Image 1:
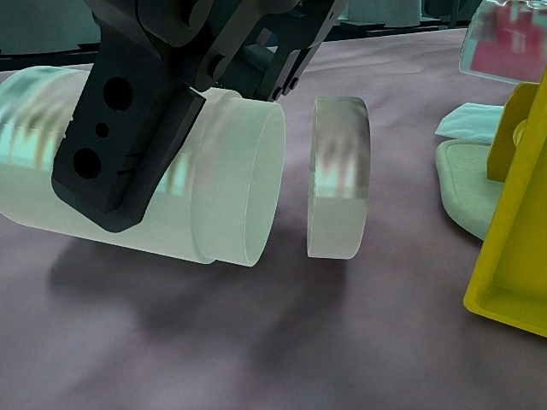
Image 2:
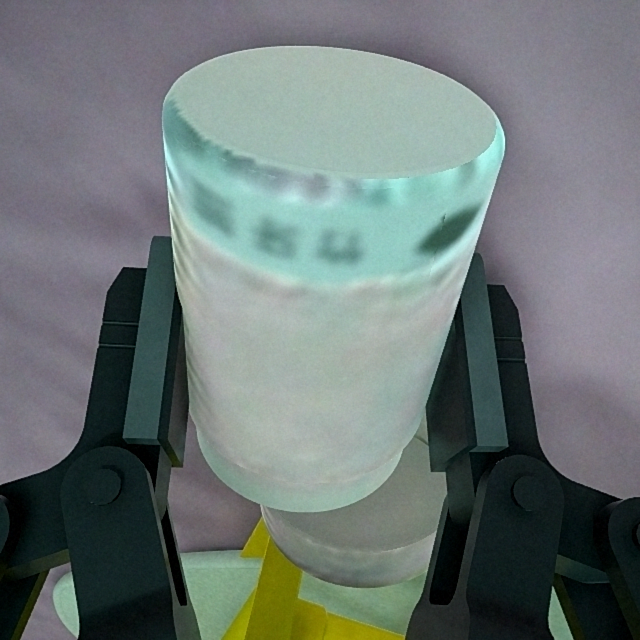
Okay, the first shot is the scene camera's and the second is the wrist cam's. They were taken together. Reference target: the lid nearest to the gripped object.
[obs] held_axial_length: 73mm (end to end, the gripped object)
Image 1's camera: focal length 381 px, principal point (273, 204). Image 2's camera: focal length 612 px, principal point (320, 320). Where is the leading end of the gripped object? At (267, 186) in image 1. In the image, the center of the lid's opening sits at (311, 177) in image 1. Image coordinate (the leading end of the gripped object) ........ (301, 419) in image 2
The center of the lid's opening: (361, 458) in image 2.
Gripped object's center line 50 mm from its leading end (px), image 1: (110, 159)
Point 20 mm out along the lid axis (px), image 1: (248, 175)
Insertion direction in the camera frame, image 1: [1.00, 0.05, -0.06]
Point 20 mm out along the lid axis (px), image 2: (361, 395)
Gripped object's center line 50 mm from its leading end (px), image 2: (322, 232)
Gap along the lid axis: 12.8 mm
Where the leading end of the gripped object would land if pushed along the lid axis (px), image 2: (305, 458)
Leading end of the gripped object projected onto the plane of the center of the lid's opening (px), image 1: (312, 188)

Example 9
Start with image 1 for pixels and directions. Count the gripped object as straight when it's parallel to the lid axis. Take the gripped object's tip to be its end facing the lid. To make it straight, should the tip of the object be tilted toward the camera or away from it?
The tip should be tilted 6° away from the camera.

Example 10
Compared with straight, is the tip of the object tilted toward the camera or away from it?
The tip is tilted 6° toward the camera.

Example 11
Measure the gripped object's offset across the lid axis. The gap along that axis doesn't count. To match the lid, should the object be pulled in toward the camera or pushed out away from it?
Pushed out

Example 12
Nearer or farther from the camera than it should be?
nearer

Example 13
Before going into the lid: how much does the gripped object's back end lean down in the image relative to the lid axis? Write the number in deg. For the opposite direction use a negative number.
-7

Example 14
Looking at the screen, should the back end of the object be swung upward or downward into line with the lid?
downward

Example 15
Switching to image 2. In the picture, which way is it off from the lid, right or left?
left

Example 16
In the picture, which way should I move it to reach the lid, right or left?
right

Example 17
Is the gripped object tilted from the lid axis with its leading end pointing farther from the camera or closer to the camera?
Farther

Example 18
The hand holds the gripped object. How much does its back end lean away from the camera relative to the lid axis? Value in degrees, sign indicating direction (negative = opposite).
-6
